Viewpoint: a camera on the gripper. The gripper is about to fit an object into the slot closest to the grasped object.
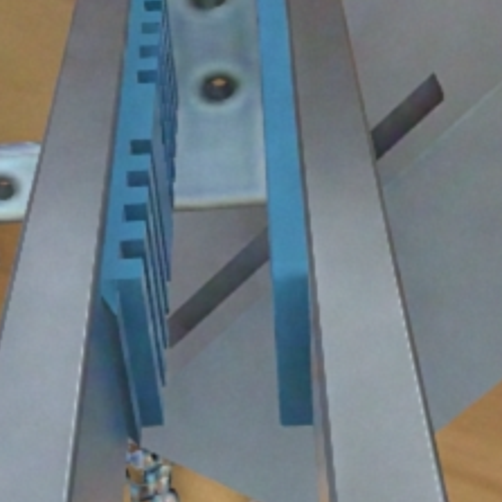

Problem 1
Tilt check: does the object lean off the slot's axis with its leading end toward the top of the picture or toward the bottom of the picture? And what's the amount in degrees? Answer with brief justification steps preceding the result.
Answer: Leading end at [277, 201]
30 mm back along its center line: [103, 95]
If it were straight, that would be at [104, 93]
The difference has a component of 2.2 px toward the bottom of the picture
At about 8.14 px/mm, that's 2.2 / 8.14 = 0.3 mm
Its back end leans asin(0.3 / 30) = 1° that way, so its leading end points toward the top of the picture
Answer: 1° up
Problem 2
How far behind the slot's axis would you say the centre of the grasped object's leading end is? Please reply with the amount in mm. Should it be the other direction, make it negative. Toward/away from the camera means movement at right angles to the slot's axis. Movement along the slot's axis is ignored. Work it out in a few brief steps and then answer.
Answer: Leading end at [277, 201], slot at [297, 215]
Gap along the axis ≈ 0.6 mm
Pushed straight in, it lands at [280, 203]
Its miss has a component of 20.5 px away from the viewer
Scale that way ≈ 4.05 px/mm
Offset = 20.5 / 4.05 = 5.1 mm
Answer: 5.1
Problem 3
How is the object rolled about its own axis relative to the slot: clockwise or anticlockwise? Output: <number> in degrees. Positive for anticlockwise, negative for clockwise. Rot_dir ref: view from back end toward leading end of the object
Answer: -7
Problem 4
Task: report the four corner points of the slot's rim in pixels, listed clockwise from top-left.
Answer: [167, 318], [434, 72], [446, 98], [169, 350]
